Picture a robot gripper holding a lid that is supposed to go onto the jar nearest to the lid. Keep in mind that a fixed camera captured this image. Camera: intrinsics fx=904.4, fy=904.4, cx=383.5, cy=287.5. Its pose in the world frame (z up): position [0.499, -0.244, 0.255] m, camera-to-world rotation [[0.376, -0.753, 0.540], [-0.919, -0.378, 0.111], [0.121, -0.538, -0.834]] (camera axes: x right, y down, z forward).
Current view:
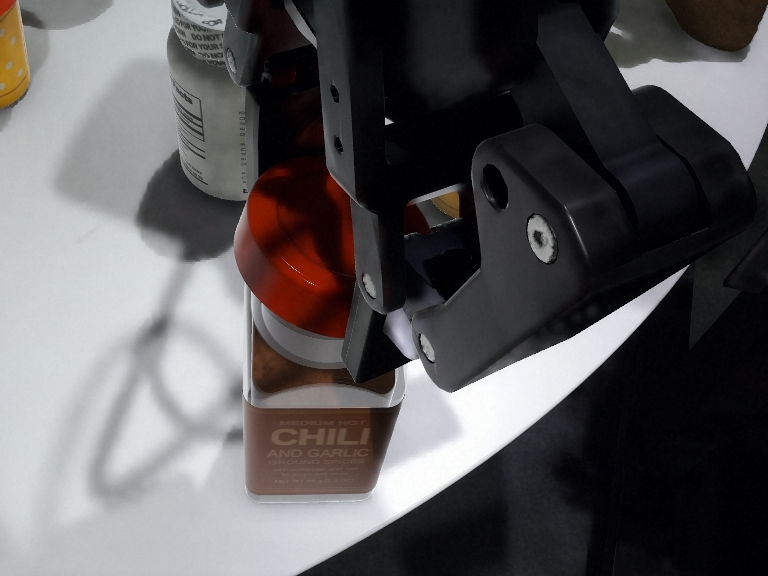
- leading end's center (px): (327, 261)
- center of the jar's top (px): (331, 270)
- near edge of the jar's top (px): (322, 339)
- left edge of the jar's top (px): (251, 260)
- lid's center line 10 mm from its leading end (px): (340, 233)
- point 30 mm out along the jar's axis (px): (341, 192)
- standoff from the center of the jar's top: 6.1 mm
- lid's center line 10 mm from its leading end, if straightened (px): (330, 236)
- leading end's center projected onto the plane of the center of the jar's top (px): (325, 276)

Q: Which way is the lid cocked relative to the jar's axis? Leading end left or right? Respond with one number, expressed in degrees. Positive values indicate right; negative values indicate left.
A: -13

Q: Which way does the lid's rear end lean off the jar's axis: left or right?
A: right

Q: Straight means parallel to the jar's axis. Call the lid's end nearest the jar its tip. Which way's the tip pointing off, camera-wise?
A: Toward the camera.

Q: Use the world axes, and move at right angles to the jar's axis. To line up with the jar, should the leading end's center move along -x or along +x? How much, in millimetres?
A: +x, 2.1 mm

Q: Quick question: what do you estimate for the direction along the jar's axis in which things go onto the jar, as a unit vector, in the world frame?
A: [0.00, 0.00, -1.00]

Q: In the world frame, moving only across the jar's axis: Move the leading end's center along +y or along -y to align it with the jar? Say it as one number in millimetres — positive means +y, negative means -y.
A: -0.6

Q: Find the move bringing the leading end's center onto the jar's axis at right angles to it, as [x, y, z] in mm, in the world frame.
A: [2.1, -0.6, 0.0]

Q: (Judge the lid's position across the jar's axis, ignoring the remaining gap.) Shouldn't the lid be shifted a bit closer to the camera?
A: No

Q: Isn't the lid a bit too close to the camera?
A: Yes

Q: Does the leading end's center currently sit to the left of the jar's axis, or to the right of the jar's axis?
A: left

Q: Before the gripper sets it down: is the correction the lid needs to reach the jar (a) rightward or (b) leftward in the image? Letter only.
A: a
